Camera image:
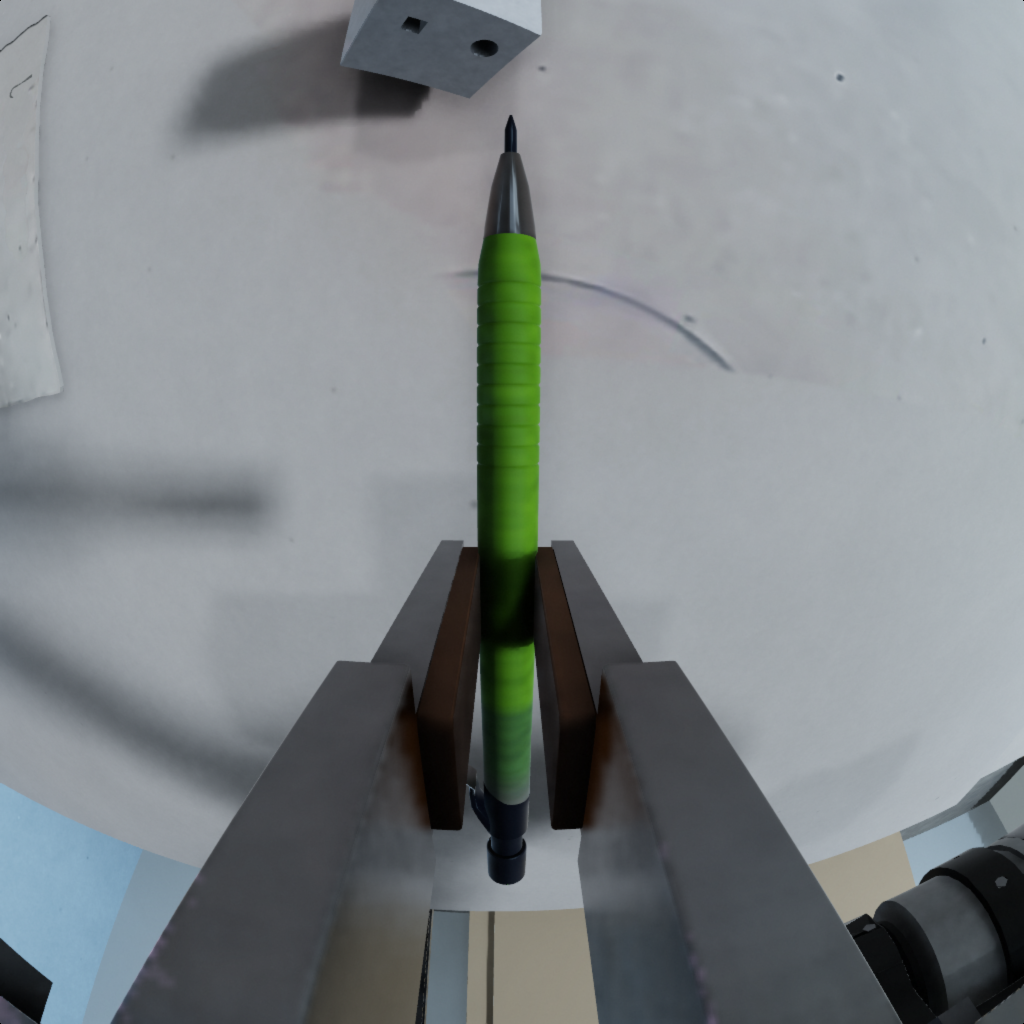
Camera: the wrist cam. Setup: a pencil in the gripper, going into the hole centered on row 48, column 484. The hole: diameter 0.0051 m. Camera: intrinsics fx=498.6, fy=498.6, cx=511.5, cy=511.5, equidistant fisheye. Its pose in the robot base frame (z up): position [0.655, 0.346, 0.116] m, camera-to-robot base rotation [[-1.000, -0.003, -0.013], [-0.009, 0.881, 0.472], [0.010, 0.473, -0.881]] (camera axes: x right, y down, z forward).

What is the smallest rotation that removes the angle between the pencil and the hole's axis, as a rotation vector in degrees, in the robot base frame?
[5, 0, 0]

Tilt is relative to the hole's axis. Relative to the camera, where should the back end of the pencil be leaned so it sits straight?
Toward the camera

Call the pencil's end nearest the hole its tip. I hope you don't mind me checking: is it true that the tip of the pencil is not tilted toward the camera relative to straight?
No

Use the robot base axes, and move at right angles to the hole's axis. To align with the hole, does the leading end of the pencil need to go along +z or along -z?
-z

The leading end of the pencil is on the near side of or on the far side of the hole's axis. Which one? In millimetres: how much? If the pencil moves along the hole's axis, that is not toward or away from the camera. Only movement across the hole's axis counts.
2 mm to the near side

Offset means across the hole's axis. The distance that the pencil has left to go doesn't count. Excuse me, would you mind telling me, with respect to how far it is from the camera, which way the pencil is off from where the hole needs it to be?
Too near the camera

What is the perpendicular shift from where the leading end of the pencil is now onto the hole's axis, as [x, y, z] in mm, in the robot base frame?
[4.8, 0.6, -1.7]

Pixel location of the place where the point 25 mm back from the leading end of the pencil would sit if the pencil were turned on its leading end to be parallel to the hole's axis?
(509, 248)

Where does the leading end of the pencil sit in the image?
(510, 115)

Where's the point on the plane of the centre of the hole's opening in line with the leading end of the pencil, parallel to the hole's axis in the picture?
(511, 42)

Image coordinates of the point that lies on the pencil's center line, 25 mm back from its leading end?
(508, 252)

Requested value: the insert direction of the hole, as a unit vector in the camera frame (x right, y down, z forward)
[0.01, -0.99, -0.16]

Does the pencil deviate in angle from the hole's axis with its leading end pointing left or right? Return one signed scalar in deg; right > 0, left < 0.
0

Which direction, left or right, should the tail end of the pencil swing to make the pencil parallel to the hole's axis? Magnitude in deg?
0°

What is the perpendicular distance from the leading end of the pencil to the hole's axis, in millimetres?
5
